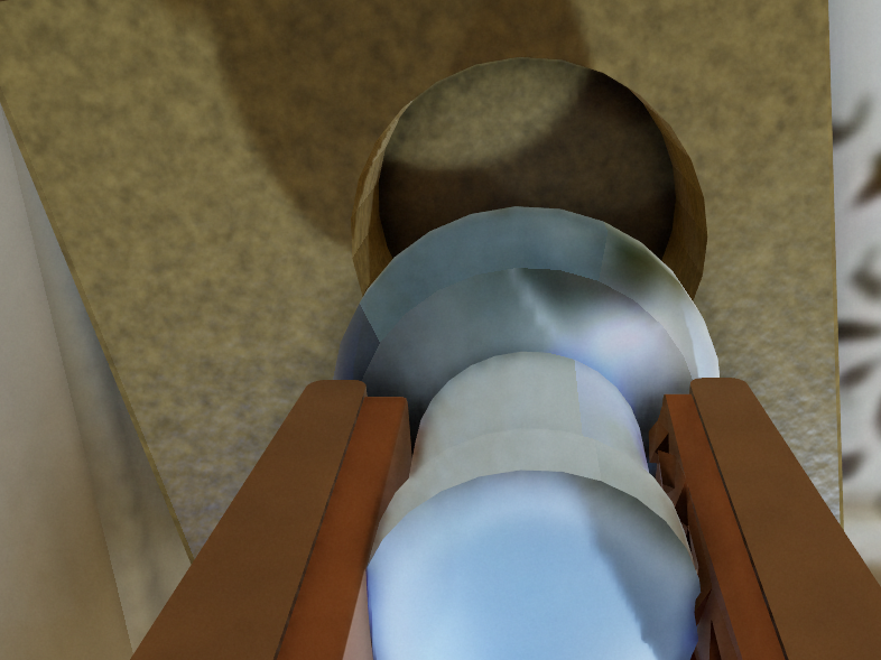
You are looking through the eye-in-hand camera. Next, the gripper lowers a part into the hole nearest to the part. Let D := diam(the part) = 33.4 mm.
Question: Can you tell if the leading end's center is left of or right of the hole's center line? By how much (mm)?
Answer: left, 0.9 mm
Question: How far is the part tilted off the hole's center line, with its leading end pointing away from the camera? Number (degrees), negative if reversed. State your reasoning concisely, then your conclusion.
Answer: If it were straight, the part would be seen about 24° from end-on
It's seen about 23° from end-on
Its tail end leans 24 - 23 = 1° towards the camera, so its leading end points away from the camera
Answer: +1
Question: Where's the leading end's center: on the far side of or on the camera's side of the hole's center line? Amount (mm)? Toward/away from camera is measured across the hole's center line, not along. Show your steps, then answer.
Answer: Leading end at [528, 392], hole at [530, 247]
Gap along the axis ≈ 18.8 mm
Pushed straight in, it lands at [526, 322]
Its miss has a component of 74.8 px away from the camera
Scale that way ≈ 8.91 px/mm
Offset = 74.8 / 8.91 = 8.4 mm
Answer: far side, 8.4 mm
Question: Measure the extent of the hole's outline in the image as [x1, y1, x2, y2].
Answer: [352, 57, 706, 408]
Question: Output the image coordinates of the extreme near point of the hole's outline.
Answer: [522, 56]
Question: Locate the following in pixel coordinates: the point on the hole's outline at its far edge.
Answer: [538, 408]
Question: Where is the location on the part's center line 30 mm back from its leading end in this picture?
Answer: [531, 589]
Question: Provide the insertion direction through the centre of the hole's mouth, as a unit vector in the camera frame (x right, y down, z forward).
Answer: [-0.05, -0.42, 0.91]
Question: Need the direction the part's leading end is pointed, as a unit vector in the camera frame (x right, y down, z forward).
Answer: [-0.04, -0.41, 0.91]
